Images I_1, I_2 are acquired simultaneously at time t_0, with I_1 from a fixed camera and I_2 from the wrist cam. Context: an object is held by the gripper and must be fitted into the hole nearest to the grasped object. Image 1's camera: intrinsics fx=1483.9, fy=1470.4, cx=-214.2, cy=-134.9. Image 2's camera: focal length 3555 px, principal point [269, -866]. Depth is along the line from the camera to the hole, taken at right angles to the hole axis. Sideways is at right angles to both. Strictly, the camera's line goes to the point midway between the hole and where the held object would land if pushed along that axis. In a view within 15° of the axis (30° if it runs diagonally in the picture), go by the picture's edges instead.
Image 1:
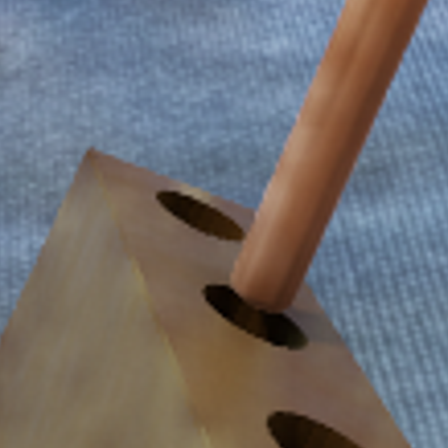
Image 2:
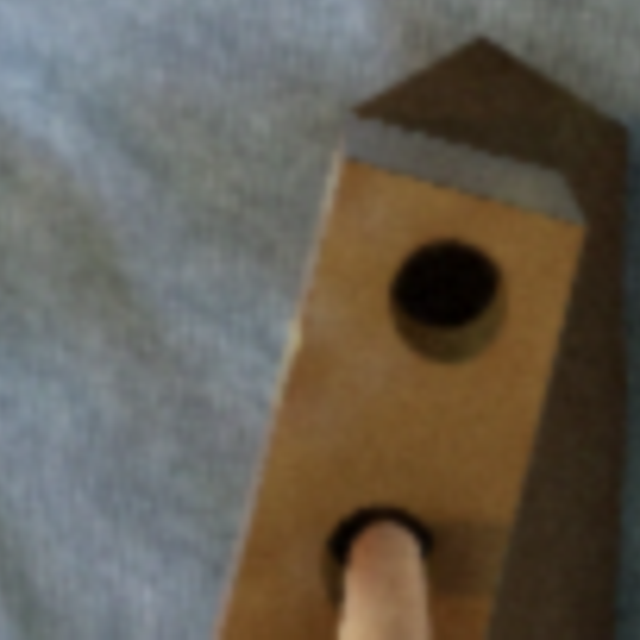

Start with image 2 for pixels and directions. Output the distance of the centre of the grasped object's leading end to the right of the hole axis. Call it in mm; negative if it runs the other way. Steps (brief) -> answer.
Leading end at [385, 558], hole at [381, 569]
Gap along the axis ≈ 0.9 mm
Pushed straight in, it lands at [385, 556]
Its miss has a component of 4.5 px to the right
Scale that way ≈ 12.53 px/mm
Offset = 4.5 / 12.53 = 0.4 mm
=> +0.4

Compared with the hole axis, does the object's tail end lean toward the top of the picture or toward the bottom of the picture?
Up

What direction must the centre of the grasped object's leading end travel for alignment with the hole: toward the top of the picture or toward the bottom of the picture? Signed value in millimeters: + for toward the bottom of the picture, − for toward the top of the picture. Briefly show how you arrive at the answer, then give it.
Leading end at [385, 558], hole at [381, 569]
Gap along the axis ≈ 0.9 mm
Pushed straight in, it lands at [385, 556]
Its miss has a component of 13.2 px toward the top of the picture
Scale that way ≈ 13.22 px/mm
Offset = 13.2 / 13.22 = 1.0 mm
=> +1.0
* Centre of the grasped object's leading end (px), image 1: [256, 302]
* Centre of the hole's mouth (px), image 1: [254, 315]
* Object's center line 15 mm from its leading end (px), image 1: [321, 151]
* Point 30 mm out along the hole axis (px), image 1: [402, 15]
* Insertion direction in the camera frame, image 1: [-0.36, 0.91, 0.19]
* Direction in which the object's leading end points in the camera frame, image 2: [0.03, 0.24, 0.97]
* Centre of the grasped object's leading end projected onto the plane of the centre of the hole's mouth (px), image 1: [252, 310]

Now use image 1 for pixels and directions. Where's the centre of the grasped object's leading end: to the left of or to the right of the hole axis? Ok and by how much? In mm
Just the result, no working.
0.4 mm left

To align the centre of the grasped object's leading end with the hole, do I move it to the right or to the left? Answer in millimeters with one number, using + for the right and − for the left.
+0.4
